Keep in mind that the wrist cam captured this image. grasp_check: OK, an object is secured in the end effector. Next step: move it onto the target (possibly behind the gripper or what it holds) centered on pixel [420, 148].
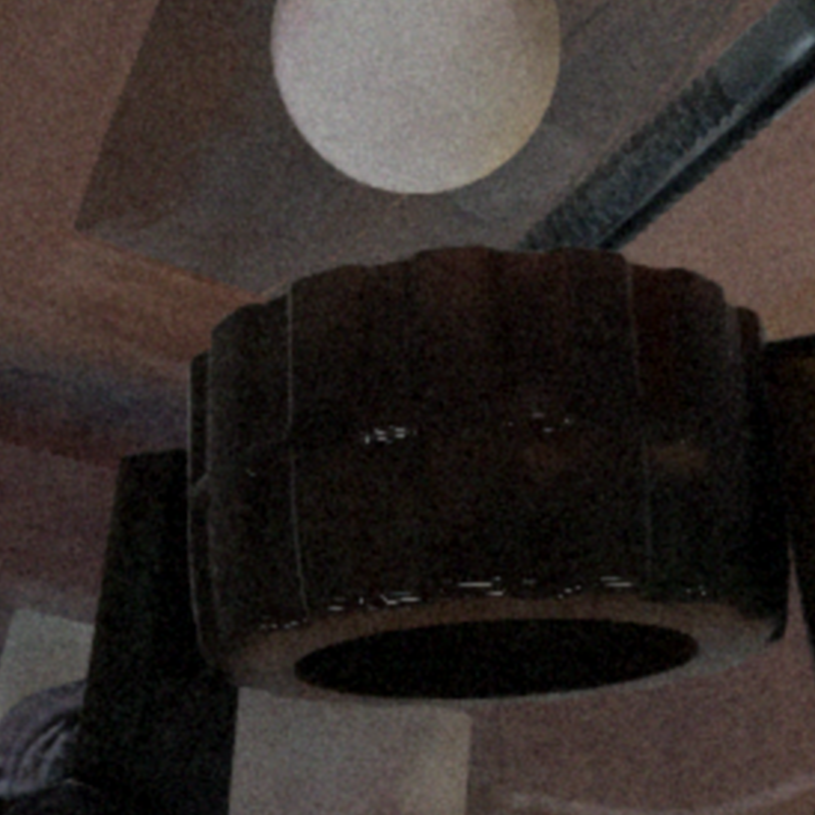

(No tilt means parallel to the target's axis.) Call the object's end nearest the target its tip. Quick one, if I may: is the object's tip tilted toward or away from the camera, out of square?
Toward
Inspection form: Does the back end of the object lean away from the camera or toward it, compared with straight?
The back end leans 14° away from the camera.
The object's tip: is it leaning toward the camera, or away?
toward
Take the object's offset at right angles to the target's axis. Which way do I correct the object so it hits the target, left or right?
left
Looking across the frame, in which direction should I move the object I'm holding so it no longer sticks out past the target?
To the left.
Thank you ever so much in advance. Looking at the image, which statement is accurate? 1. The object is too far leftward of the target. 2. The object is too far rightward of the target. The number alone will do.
2
